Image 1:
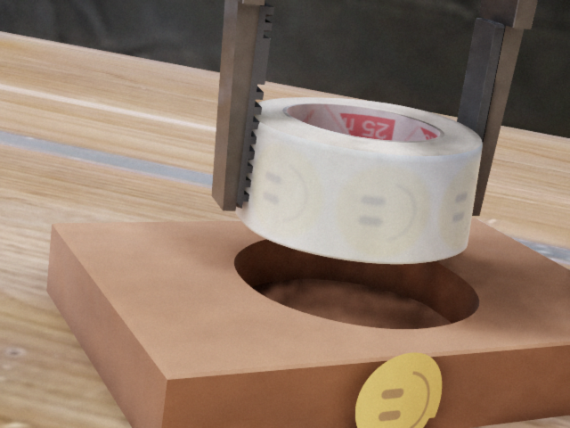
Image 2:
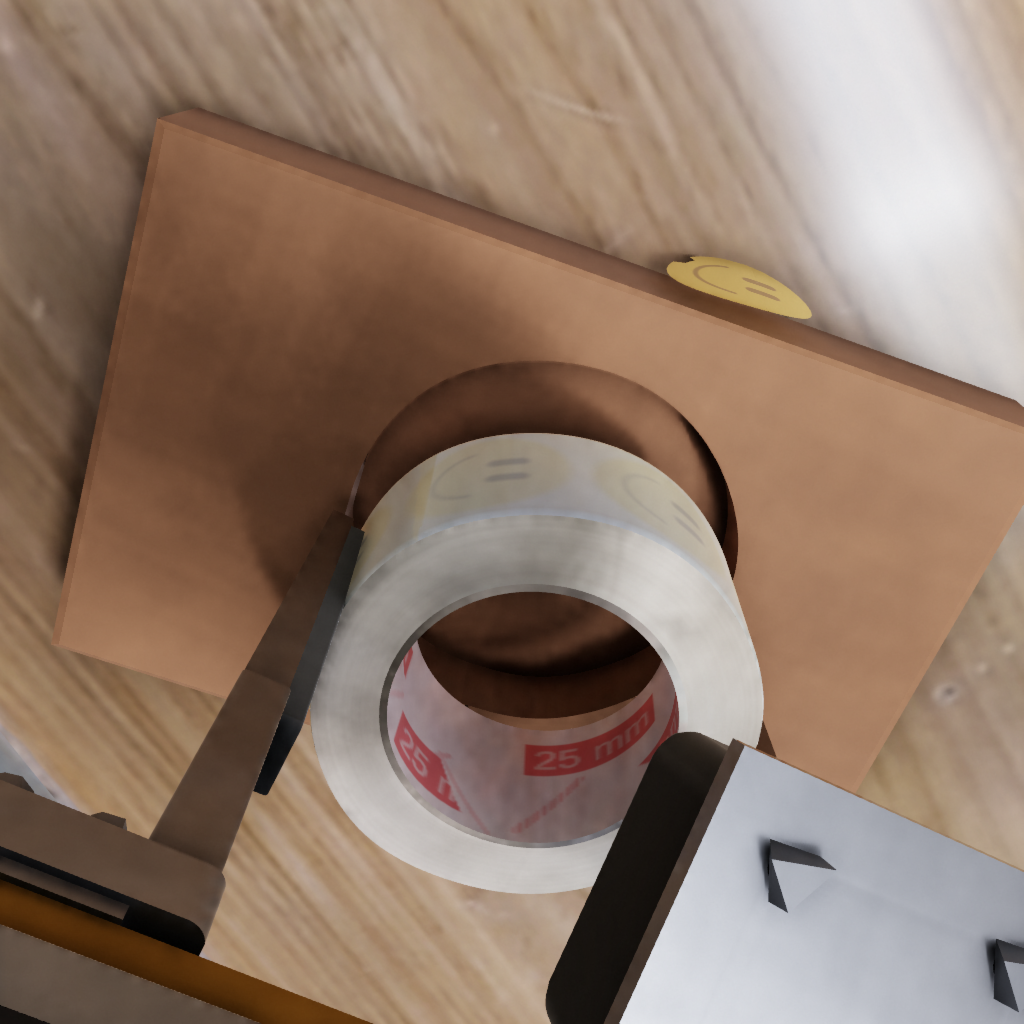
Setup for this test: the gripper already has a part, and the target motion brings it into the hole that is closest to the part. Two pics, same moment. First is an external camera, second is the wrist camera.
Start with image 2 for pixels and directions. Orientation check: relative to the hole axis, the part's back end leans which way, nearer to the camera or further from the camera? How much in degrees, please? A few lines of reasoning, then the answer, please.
If it were straight, the part would be seen about 29° from end-on
It's seen about 31° from end-on
Its back end leans 31 - 29 = 2° further from the camera, so its leading end points nearer to the camera
So: Further, 2°
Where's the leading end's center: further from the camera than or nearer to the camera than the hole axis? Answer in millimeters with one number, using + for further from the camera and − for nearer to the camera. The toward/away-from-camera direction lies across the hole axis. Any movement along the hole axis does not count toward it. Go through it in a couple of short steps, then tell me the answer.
Image 2: leading end at (533,615), hole at (535,551)
Image 1: leading end at (351,225), hole at (357,277)
Let g be the gap along the axis, d the offset away from image 2's camera, and s the offset to the right in image 2
s ≈ 0.4 mm
In image 2 it looks 10.8 mm out along the axis: 0.44 g + 0.9 d = 10.8
In image 1 it looks 14.3 mm out along the axis: 0.94 g + 0.22 d - 0.25 s = 14.3
Solving: g = 14.1 mm, d = 5.1 mm
So: 5.1
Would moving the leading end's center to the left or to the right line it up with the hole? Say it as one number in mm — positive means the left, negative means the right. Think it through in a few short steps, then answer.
Leading end at (533,615), hole at (535,551)
Gap along the axis ≈ 14.1 mm
Pushed straight in, it lands at (535,577)
Its miss has a component of 2.0 px to the right
Scale that way ≈ 5.59 px/mm
Offset = 2.0 / 5.59 = 0.4 mm
So: 0.4
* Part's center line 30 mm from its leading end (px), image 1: (365,122)
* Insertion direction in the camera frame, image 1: [-0.14, 0.95, 0.29]
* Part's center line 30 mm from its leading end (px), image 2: (528,720)
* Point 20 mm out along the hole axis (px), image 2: (531,604)
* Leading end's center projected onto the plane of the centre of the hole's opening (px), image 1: (343,271)
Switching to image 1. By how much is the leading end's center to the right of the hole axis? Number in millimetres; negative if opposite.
-4.1
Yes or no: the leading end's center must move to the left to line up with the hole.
No
